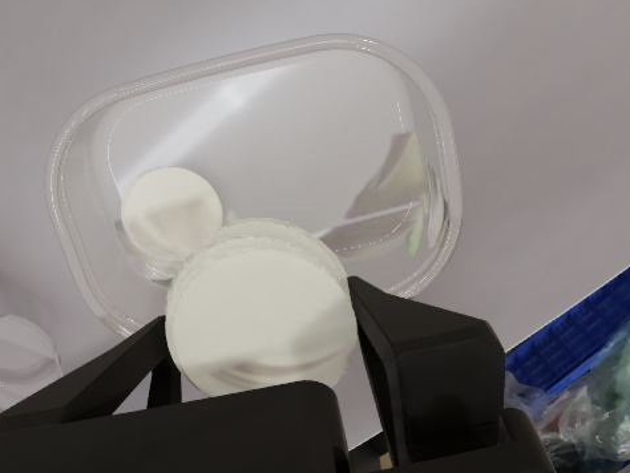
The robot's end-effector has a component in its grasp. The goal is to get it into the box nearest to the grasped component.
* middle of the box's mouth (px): (250, 208)
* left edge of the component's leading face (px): (183, 283)
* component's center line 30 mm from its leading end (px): (259, 334)
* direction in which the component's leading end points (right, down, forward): [-0.02, -0.46, 0.89]
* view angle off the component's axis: 23°
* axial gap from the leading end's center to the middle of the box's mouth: 1.46 cm
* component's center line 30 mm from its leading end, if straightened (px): (258, 340)
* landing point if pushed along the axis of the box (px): (264, 273)
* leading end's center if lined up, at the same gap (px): (247, 223)
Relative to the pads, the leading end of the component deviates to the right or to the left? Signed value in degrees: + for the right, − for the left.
0
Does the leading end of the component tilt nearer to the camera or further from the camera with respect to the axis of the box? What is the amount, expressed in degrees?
further, 4°
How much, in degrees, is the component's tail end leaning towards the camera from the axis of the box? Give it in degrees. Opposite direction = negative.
4
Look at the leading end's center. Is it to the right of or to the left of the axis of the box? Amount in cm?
right, 0.71 cm
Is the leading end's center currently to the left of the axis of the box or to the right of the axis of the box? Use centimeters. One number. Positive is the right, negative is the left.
0.71
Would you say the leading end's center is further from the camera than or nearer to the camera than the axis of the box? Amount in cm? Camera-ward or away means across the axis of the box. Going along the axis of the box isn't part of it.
further, 2.32 cm
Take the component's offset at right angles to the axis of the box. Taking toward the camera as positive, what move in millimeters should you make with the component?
23.2 mm
